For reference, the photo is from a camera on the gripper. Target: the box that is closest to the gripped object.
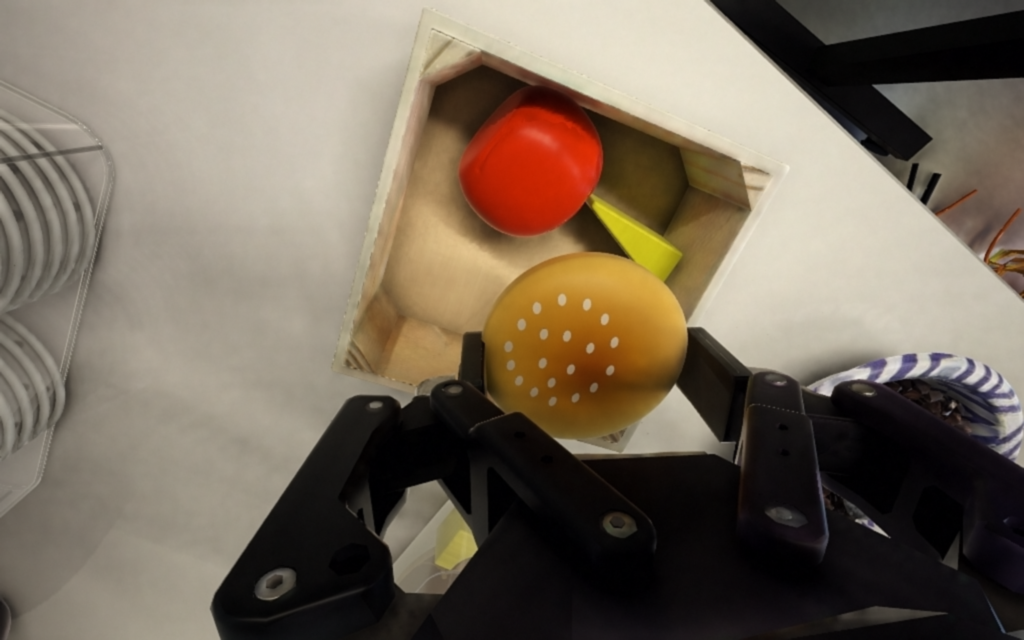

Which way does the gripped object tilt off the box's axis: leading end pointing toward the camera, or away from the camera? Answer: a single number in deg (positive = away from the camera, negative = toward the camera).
-1.7
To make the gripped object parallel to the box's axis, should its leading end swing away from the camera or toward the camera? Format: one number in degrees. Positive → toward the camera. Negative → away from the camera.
-1.7
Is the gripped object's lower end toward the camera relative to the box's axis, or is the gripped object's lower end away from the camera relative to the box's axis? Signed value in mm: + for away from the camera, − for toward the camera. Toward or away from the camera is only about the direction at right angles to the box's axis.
19
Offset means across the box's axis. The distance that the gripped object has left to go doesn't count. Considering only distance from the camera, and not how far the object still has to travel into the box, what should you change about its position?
Move it closer to the camera
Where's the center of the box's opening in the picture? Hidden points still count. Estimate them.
[542, 276]
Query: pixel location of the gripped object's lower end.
[579, 345]
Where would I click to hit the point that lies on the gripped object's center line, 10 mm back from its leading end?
[585, 360]
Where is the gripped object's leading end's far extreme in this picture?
[602, 418]
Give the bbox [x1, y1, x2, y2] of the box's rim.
[341, 27, 774, 444]
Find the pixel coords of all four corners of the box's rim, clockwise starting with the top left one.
[430, 27], [774, 175], [617, 444], [341, 365]
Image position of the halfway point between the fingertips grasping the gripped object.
[577, 347]
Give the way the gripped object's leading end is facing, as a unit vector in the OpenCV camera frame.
[-0.05, -0.45, 0.89]
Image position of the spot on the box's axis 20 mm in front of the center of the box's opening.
[548, 297]
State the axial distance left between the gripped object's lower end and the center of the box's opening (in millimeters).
24
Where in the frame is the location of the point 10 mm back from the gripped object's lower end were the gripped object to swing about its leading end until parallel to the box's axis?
[585, 359]
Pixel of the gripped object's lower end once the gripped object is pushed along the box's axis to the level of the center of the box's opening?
[569, 315]
